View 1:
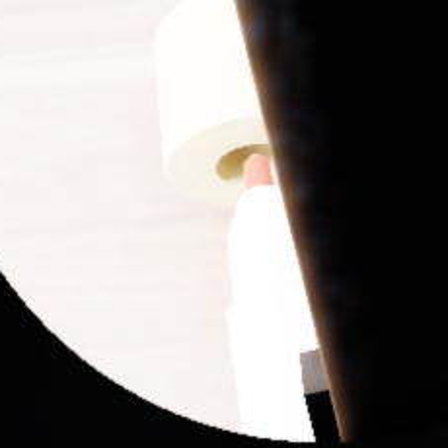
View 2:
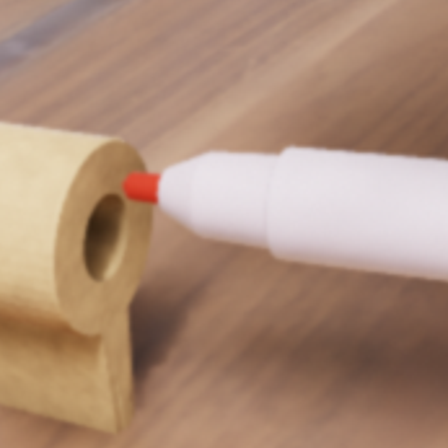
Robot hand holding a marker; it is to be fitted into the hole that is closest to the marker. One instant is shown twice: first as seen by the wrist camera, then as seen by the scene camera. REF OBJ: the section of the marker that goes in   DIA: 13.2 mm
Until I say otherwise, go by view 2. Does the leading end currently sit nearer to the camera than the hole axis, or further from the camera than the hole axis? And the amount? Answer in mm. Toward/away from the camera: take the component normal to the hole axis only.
Nearer, 4 mm
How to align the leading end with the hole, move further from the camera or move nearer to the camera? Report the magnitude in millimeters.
Further, 4 mm
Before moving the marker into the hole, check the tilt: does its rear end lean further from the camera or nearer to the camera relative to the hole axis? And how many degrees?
Further, 1 deg
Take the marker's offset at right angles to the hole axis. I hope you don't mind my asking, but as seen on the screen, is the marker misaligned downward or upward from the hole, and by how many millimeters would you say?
Upward, 9 mm
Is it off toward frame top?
Yes
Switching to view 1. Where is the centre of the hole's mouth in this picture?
(256, 165)
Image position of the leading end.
(254, 153)
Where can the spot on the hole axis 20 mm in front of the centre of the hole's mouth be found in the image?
(270, 269)
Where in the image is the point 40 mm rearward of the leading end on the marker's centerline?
(295, 389)
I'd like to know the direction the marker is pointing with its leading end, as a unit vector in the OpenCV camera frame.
[-0.17, -0.86, 0.47]
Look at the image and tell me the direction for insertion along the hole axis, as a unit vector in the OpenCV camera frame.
[-0.14, -0.88, 0.45]
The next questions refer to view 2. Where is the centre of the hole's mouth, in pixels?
(106, 237)
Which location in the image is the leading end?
(120, 184)
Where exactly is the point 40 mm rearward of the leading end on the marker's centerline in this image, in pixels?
(370, 212)
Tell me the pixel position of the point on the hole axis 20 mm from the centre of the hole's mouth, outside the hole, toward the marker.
(220, 257)
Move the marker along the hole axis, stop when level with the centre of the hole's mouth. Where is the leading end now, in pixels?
(102, 182)
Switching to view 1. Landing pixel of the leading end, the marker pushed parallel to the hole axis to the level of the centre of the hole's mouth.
(252, 136)
